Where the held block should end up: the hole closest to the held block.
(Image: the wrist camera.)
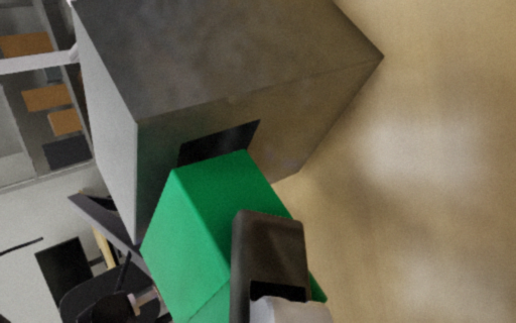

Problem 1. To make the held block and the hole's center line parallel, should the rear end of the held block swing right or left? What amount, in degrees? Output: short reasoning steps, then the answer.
Leading end at (187,203)
30 mm back along its center line: (225,268)
If it were straight, that would be at (223,269)
The difference has a component of 1.6 px right
At about 2.72 px/mm, that's 1.6 / 2.72 = 0.6 mm
Its rear end leans asin(0.6 / 30) = 1° that way, so its leading end points left
=> Left, 1°

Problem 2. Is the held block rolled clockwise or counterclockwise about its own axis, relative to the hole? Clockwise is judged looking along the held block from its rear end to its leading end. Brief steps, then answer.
Across its leading end, its midline runs from (152,216) to (218,192)
Matched to the hole, that would run from (151,219) to (220,189)
So it's rolled about 9° clockwise
=> Clockwise

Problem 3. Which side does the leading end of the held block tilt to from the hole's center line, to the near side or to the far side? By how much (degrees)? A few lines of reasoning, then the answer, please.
If it were straight, the held block would be seen about 70° from end-on
It's seen about 70° from end-on
Its rear end leans 70 - 70 = 0°
=> 0°

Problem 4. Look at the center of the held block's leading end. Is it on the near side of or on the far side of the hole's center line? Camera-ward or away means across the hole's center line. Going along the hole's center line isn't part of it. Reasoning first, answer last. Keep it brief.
Leading end at (187,203), hole at (208,176)
Gap along the axis ≈ 6.8 mm
Pushed straight in, it lands at (180,190)
Its miss has a component of 1.5 px to the near side
Scale that way ≈ 0.9 px/mm
Offset = 1.5 / 0.9 = 1.7 mm
=> Near side
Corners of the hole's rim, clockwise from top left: (180,143), (261,118), (224,196), (165,222)
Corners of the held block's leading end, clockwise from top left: (171,169), (246,148), (198,225), (138,250)
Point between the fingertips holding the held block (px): (232,255)
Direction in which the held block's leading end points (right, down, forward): [-0.54, -0.77, 0.34]
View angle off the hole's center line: 68°
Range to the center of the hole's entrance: 14.8 cm
